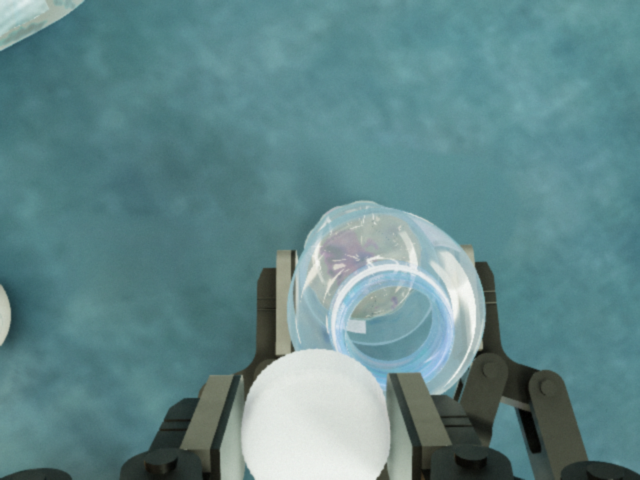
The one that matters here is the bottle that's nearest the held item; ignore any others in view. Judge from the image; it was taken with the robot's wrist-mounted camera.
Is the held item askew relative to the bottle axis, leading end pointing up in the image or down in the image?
Up

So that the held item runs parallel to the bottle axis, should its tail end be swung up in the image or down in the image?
Up

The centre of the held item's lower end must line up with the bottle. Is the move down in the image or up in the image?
Up

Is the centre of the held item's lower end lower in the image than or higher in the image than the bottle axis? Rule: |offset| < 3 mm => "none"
Lower

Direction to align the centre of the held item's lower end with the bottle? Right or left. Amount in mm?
Right, 19.1 mm

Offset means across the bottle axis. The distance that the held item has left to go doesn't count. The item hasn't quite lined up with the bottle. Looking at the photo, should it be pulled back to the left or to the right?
It should be pulled back to the right.

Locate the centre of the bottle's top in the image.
(396, 335)

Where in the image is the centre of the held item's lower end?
(315, 416)

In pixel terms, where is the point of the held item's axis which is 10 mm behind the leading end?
(315, 437)

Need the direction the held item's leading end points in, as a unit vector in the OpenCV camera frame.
[0.00, -0.21, 0.98]

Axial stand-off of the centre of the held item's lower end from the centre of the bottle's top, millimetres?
Can't tell exactly from nearly end-on: probably 4 to 23 mm. A look from the side would help.

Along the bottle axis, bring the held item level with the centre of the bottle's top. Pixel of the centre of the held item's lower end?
(316, 395)

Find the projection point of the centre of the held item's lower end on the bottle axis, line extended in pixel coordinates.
(403, 351)

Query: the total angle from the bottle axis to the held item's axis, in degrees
7.9°
